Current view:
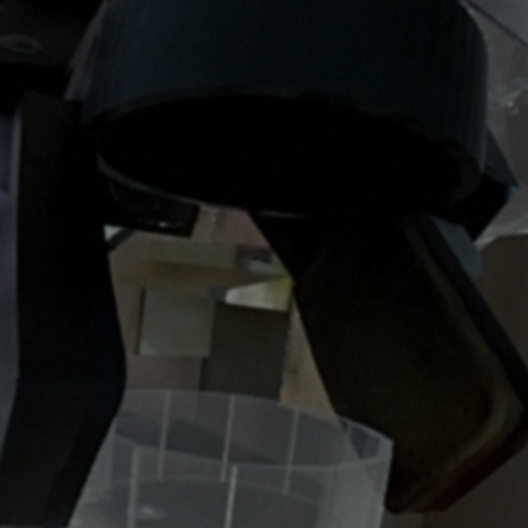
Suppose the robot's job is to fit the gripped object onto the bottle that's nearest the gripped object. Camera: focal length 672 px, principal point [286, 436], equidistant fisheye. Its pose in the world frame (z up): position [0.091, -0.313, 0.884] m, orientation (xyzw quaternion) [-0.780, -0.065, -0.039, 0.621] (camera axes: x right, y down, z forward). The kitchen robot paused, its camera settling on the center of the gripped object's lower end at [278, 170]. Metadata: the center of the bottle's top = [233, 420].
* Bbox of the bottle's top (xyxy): [72, 387, 390, 470]
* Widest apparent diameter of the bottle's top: 321 px
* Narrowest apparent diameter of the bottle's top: 72 px
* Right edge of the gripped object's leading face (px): [472, 198]
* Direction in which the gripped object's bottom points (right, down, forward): [-0.10, 0.99, 0.09]
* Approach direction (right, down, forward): [-0.14, 0.96, 0.23]
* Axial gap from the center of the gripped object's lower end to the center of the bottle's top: 26.9 mm
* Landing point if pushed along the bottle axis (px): [242, 426]
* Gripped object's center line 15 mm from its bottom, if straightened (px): [299, 36]
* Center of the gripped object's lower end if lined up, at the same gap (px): [267, 172]

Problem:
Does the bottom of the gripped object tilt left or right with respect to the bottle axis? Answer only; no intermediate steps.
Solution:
Right

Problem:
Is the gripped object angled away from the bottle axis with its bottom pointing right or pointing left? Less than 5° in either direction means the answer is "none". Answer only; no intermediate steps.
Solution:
none

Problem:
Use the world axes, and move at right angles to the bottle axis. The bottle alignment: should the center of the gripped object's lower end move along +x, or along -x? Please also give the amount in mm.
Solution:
-x, 1.2 mm

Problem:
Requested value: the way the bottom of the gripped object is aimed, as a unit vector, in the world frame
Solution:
[0.05, -0.13, -0.99]

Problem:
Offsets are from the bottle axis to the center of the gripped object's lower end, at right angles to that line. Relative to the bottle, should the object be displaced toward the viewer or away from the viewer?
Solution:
Away from the viewer

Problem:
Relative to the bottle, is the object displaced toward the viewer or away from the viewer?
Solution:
Toward the viewer

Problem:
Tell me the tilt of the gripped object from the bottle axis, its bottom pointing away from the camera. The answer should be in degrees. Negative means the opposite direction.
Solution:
-8

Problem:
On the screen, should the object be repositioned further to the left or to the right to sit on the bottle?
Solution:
It should be repositioned further to the left.

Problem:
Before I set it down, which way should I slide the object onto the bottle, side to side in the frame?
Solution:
Left

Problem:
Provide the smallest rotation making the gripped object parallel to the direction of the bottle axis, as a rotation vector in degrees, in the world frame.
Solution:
[8, 3, 0]

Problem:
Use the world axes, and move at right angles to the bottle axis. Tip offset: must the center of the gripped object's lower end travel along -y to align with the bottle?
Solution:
No
